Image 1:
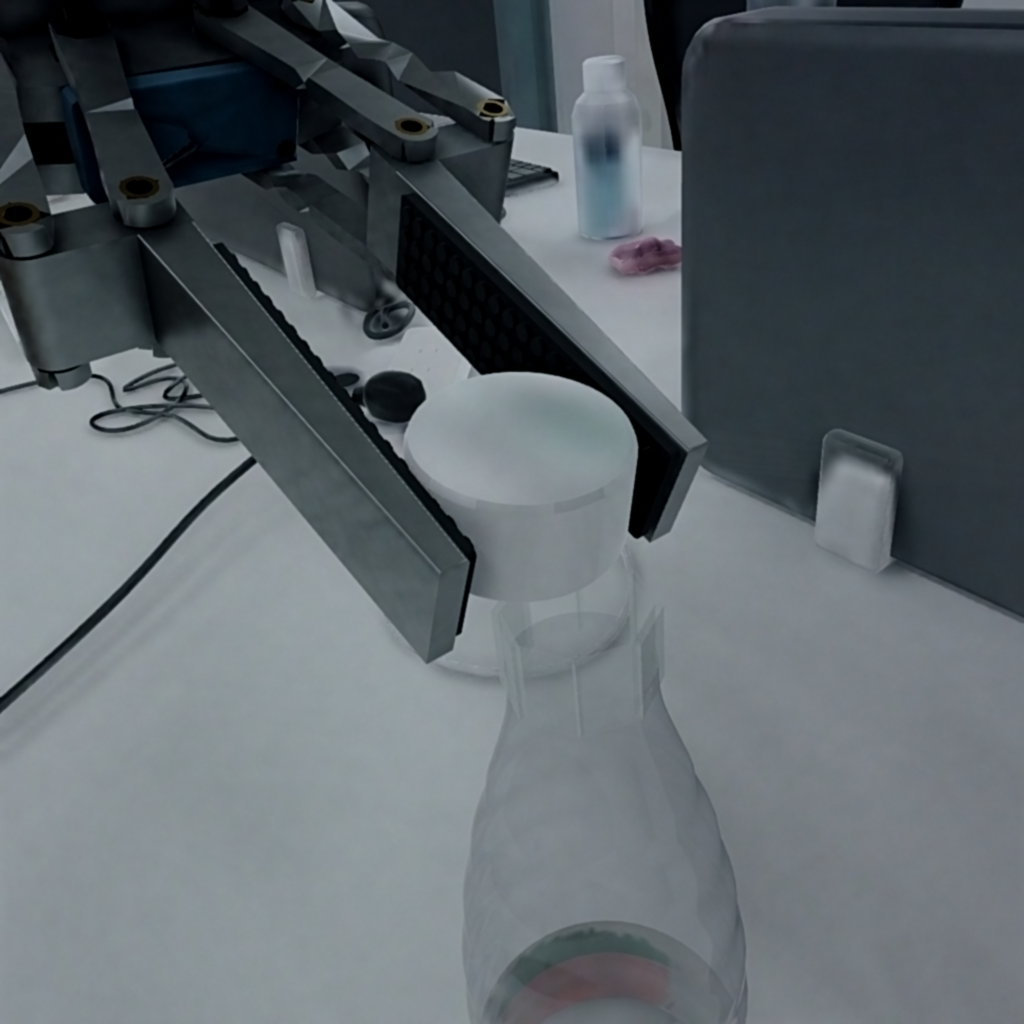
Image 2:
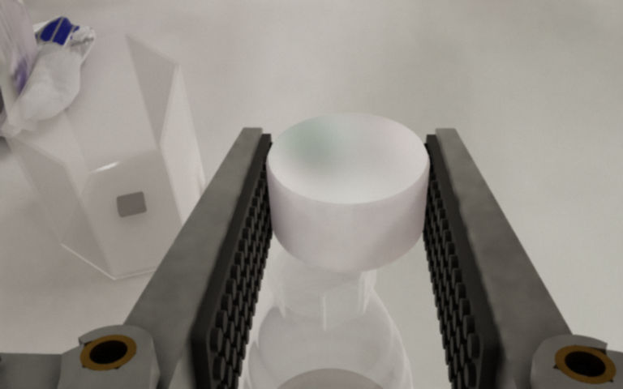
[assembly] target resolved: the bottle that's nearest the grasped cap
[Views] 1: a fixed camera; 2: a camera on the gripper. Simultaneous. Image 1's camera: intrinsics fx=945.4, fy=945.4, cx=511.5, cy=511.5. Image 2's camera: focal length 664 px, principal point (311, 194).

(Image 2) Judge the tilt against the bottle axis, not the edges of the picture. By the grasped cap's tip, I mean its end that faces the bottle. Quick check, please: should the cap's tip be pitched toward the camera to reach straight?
No
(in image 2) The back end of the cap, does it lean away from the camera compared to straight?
Yes
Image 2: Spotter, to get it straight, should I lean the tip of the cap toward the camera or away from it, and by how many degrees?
Away from the camera, 10°
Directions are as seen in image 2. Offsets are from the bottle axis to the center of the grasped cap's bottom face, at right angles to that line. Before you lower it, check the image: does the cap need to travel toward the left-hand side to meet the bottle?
Yes
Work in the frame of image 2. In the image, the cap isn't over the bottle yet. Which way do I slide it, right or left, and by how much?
Left, 6.3 mm
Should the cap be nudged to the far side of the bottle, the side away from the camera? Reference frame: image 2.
Yes
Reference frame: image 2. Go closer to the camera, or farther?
Farther.
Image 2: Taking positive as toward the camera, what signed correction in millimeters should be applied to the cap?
-4.9 mm
